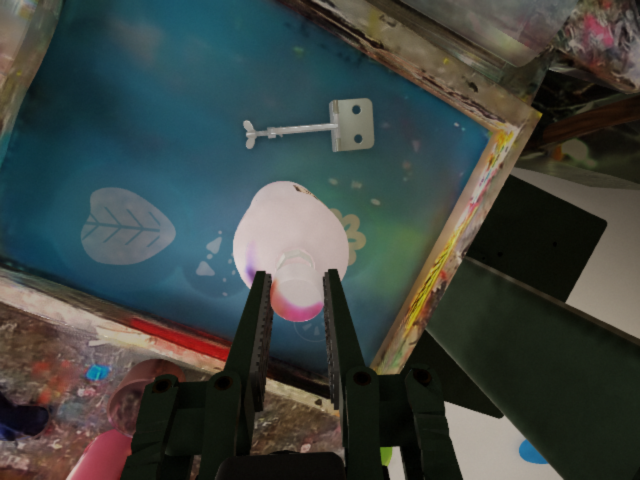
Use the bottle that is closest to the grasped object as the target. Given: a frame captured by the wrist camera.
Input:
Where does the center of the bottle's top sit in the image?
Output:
[296, 272]

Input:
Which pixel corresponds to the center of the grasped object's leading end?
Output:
[297, 285]

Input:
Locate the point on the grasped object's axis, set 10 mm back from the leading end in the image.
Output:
[297, 294]

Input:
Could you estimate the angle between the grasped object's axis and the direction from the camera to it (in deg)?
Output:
27.0

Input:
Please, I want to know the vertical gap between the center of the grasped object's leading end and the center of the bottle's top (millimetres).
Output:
17.4

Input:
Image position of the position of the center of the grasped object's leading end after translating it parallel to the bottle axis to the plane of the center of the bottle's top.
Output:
[295, 276]

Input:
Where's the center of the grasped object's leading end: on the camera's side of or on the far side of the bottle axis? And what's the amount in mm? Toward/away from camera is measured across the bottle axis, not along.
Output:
1.9 mm to the far side

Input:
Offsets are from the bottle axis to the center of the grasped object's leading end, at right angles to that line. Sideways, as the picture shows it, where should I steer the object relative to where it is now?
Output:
Further right

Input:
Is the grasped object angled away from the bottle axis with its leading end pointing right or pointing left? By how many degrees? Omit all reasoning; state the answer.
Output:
6.8 degrees right

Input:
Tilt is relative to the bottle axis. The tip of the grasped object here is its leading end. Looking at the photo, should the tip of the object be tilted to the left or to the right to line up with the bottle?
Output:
To the left.
